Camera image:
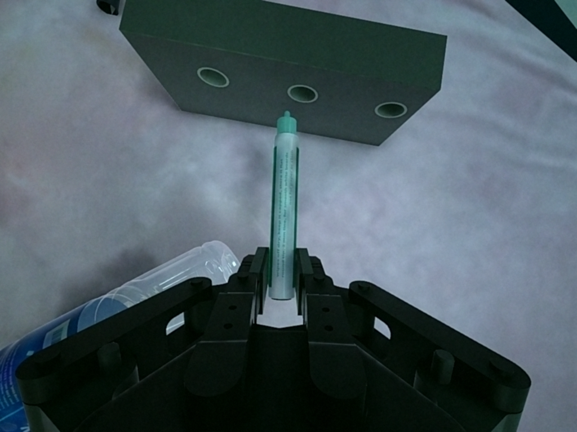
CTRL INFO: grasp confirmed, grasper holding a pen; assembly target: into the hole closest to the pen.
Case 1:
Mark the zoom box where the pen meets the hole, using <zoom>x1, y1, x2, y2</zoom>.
<zoom>230, 60, 350, 180</zoom>
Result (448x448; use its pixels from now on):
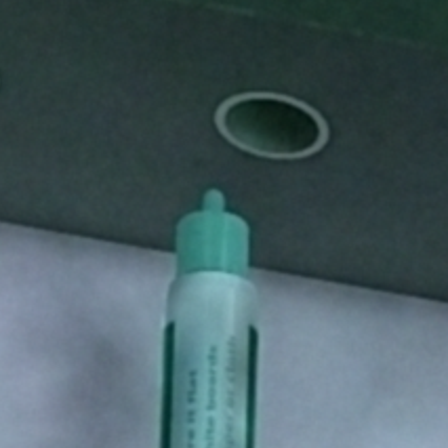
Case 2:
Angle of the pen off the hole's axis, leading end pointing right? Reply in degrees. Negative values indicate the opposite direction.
-8
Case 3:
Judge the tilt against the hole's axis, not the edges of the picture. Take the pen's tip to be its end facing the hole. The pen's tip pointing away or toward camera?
away
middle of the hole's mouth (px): (271, 127)
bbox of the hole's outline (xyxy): [224, 98, 319, 153]
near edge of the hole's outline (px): (277, 99)
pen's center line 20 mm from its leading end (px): (210, 298)
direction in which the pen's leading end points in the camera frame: [0.03, -0.99, 0.16]
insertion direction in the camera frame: [0.17, -0.98, 0.09]
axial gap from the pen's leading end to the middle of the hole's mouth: 13 mm
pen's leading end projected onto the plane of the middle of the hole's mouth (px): (226, 119)
